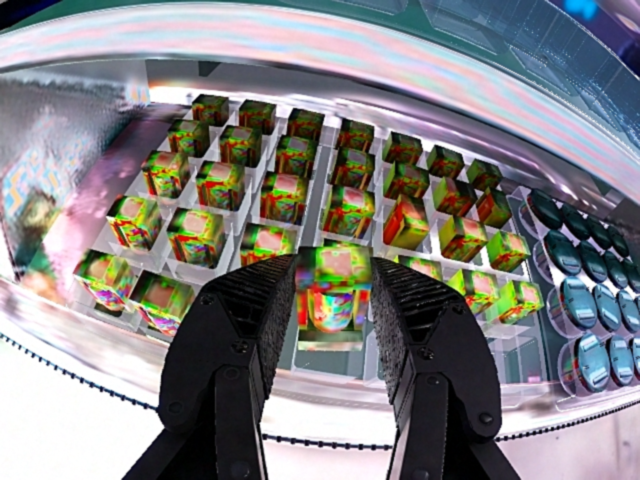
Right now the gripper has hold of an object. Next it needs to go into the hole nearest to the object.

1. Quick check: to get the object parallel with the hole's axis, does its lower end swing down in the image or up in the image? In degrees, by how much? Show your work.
Lower end at [329, 327]
50 mm back along its center line: [333, 265]
If it were straight, that would be at [353, 287]
The difference has a component of 22.1 px up in the image
At about 2.05 px/mm, that's 22.1 / 2.05 = 10.8 mm
Its top leans asin(10.8 / 50) = 12° that way, so its lower end points down in the image
Answer: Up, 12°

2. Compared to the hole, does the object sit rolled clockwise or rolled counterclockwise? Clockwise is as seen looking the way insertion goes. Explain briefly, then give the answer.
Across its lower end, its midline runs from [306, 326] to [352, 327]
Matched to the hole, that would run from [306, 324] to [352, 329]
So it's rolled about 6° counterclockwise
Answer: Counterclockwise

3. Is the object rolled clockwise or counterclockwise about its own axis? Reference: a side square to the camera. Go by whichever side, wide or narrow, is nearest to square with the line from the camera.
Counterclockwise

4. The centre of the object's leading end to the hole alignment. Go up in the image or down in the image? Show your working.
Lower end at [329, 327], hole at [332, 339]
Gap along the axis ≈ 7.7 mm
Pushed straight in, it lands at [326, 331]
Its miss has a component of 8.1 px up in the image
Scale that way ≈ 1.62 px/mm
Offset = 8.1 / 1.62 = 5.0 mm
Answer: Down

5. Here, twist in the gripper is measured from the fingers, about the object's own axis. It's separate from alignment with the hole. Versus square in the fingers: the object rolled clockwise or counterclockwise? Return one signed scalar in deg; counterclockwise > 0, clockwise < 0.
2

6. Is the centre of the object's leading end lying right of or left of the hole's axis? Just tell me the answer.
Left

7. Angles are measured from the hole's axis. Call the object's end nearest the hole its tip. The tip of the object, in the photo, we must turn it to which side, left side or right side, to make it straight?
left

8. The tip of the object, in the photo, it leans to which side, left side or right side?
right

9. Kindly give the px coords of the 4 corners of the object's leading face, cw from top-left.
[307, 304], [351, 305], [353, 351], [304, 350]
